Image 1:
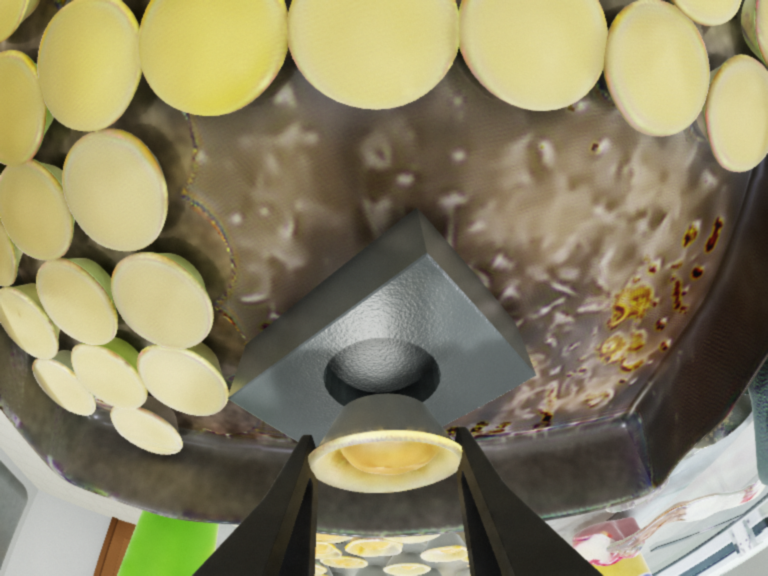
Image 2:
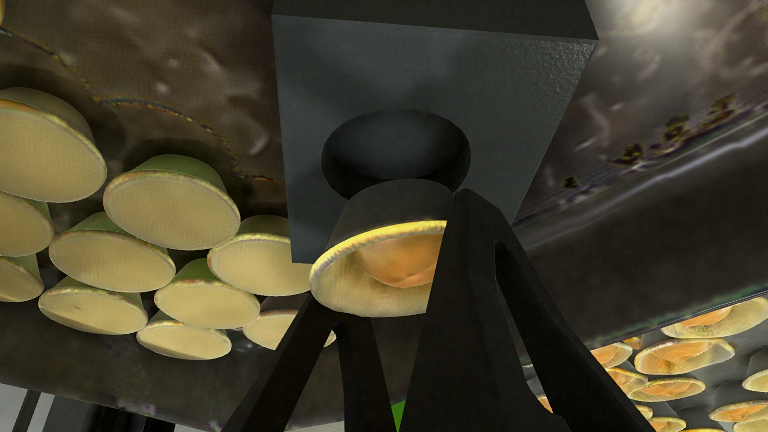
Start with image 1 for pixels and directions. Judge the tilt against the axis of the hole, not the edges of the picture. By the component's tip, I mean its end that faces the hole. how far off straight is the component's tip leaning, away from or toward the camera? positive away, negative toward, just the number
-9°
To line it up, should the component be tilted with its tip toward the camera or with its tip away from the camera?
Tilt it 9° with its tip away from the camera.
